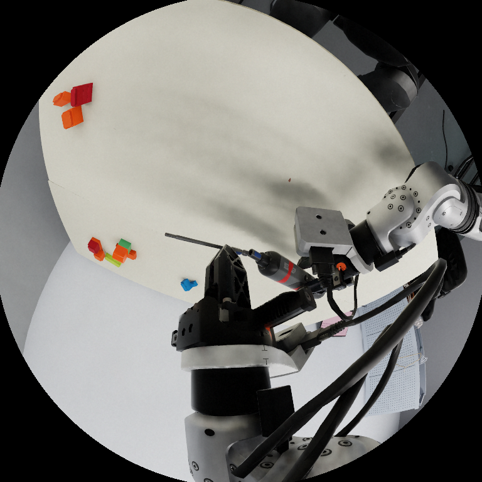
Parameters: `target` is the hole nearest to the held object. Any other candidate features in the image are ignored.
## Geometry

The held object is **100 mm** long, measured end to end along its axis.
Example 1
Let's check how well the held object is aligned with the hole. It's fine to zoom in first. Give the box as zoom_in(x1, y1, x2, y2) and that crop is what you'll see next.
zoom_in(200, 210, 300, 310)
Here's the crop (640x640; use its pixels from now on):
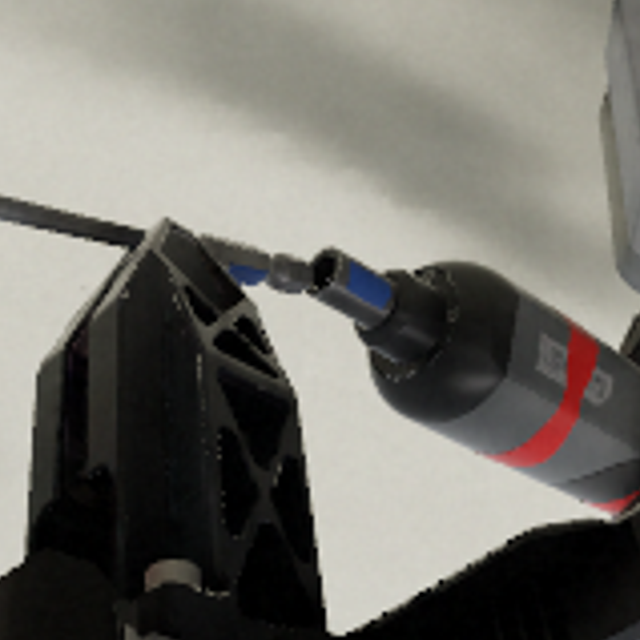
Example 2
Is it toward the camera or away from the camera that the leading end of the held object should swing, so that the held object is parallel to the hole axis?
Toward
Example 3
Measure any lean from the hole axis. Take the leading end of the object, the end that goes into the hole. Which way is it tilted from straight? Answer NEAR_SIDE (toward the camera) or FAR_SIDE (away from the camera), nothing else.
FAR_SIDE
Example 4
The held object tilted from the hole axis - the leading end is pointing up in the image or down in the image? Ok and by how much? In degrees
Up, 11 degrees
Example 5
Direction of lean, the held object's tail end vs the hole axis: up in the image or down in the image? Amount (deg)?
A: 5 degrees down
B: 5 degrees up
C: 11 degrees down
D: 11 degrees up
C
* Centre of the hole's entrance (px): (321, 271)
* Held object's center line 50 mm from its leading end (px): (87, 227)
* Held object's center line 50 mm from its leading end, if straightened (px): (73, 146)
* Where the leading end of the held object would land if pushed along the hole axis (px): (315, 284)
